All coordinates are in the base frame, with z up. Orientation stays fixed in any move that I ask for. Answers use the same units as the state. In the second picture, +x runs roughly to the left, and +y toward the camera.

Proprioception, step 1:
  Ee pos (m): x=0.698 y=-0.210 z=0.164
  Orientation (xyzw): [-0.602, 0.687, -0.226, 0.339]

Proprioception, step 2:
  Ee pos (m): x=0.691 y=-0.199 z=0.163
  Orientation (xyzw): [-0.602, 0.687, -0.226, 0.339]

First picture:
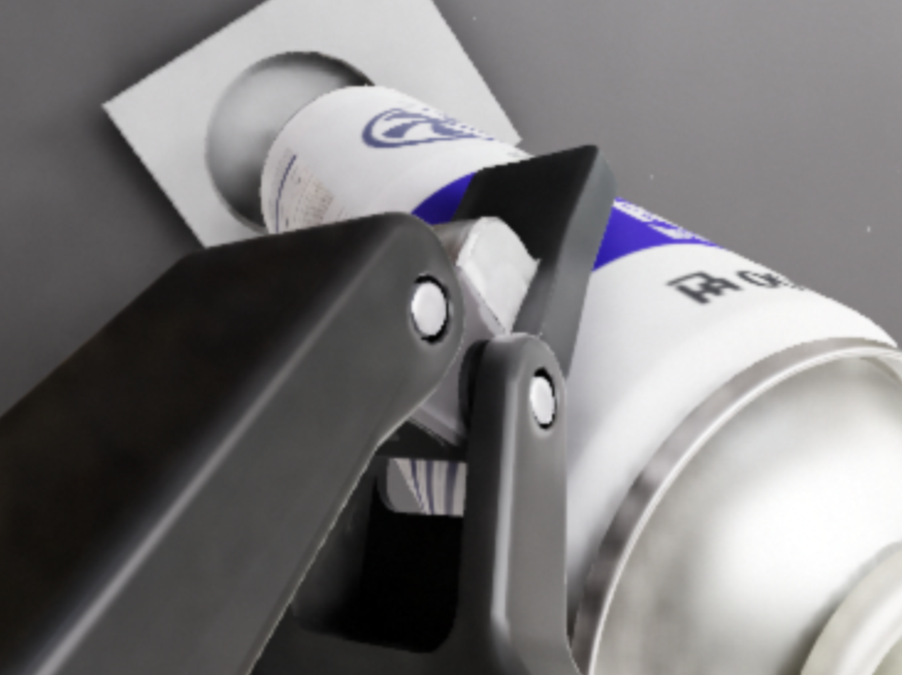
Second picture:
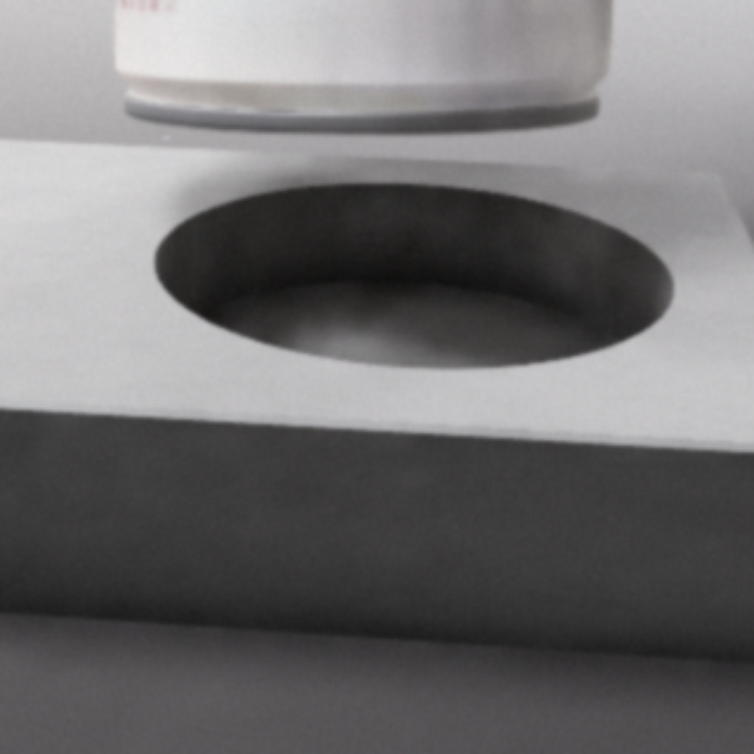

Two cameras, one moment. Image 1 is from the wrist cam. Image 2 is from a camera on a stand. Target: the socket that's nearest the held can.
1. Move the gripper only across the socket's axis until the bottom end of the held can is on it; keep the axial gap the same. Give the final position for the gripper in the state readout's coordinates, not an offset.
x=0.684 y=-0.183 z=0.163
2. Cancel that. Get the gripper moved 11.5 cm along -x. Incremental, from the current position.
x=-0.115 y=0.000 z=0.000
